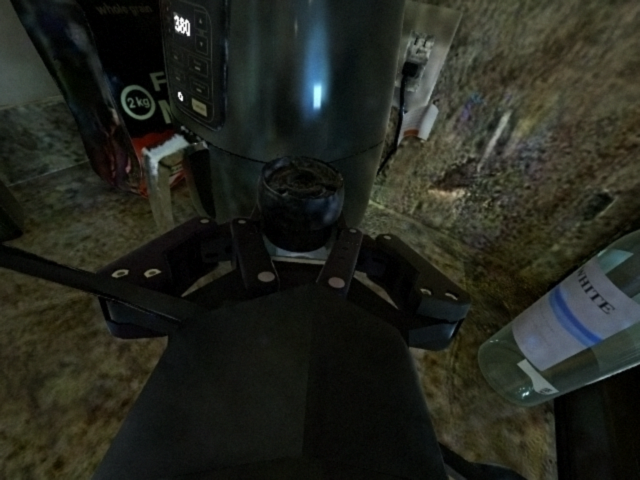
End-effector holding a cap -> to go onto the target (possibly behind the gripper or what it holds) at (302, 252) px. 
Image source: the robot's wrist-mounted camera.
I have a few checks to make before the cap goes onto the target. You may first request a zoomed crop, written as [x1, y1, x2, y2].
[190, 120, 360, 290]
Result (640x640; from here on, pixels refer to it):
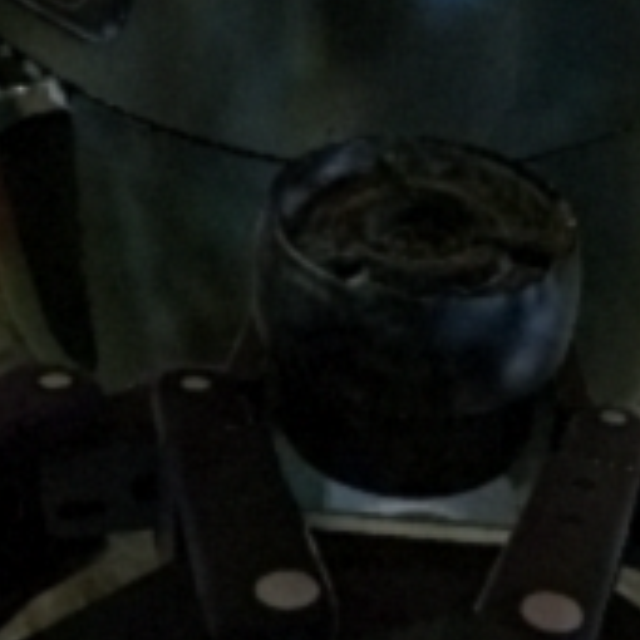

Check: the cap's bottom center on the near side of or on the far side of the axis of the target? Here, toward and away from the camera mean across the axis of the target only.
near side

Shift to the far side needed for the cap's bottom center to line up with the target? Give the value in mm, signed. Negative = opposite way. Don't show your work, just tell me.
6

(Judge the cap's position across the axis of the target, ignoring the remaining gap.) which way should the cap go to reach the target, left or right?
right

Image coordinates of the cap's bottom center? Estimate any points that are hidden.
x=406, y=410

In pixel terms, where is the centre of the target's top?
x=421, y=500

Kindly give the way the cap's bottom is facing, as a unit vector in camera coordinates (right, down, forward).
[-0.13, 0.71, 0.69]

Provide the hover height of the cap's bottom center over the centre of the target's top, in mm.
30

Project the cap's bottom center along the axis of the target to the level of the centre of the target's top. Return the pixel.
x=394, y=518
